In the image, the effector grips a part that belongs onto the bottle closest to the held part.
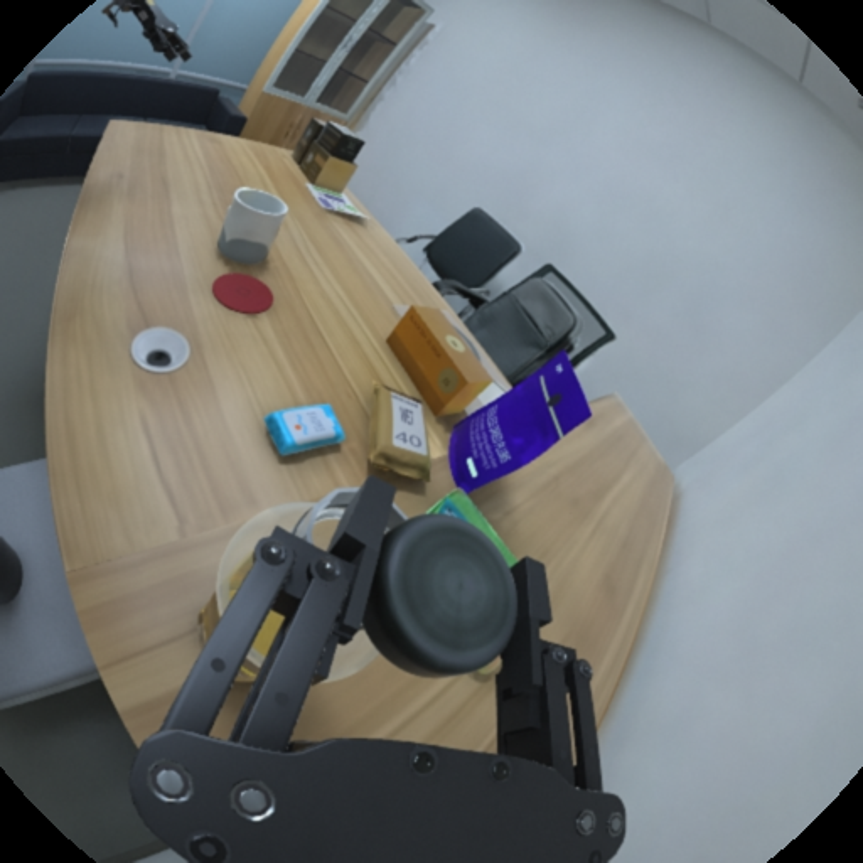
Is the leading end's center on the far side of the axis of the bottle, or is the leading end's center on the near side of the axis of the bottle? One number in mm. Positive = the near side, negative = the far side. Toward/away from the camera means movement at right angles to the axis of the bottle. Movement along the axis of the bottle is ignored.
-1.6

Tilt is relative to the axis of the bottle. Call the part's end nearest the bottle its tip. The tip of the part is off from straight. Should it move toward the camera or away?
toward

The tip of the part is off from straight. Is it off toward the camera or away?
away

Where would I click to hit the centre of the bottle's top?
(367, 542)

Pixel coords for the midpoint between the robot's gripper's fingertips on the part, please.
(448, 546)

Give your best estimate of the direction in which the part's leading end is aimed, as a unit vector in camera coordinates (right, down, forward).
[-0.54, 0.56, 0.63]

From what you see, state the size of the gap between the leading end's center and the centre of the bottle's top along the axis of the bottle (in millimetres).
8.7

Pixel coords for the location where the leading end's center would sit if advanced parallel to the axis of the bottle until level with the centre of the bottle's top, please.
(412, 607)
